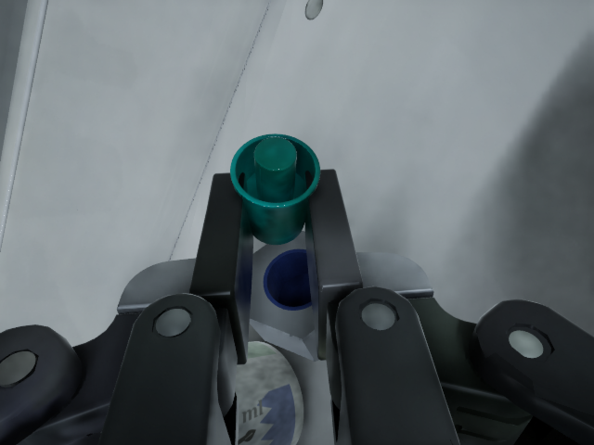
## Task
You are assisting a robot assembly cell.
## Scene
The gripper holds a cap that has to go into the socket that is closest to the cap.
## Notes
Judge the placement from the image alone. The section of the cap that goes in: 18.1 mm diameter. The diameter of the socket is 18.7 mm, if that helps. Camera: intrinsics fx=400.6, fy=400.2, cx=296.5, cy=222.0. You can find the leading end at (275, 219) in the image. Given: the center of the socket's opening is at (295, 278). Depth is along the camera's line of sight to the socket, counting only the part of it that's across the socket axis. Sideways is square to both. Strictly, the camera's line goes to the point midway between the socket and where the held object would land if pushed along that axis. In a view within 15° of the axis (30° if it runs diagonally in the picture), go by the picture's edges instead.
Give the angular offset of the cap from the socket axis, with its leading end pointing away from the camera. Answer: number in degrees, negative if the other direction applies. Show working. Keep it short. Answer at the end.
Leading end at (275, 219)
20 mm back along its center line: (275, 175)
If it were straight, that would be at (255, 170)
The difference has a component of 10.9 px toward the camera
At about 3.42 px/mm, that's 10.9 / 3.42 = 3.2 mm
Its rear end leans asin(3.2 / 20) = 9° that way, so its leading end points away from the camera
So: 9
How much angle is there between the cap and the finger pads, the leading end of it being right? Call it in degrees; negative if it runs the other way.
-2
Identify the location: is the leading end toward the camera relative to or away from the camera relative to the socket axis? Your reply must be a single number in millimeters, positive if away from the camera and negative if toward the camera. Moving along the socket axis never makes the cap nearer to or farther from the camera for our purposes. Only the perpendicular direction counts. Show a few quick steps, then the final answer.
Leading end at (275, 219), socket at (295, 278)
Gap along the axis ≈ 29.1 mm
Pushed straight in, it lands at (296, 267)
Its miss has a component of 9.3 px away from the camera
Scale that way ≈ 2.8 px/mm
Offset = 9.3 / 2.8 = 3.3 mm
So: 3.3
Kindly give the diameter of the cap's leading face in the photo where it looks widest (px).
59 px
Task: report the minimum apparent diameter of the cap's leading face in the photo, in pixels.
51 px
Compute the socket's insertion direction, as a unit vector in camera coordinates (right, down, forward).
[0.19, 0.53, 0.83]
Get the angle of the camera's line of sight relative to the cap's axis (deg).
28 degrees
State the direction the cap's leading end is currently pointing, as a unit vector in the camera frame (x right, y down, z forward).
[-0.04, 0.47, 0.88]
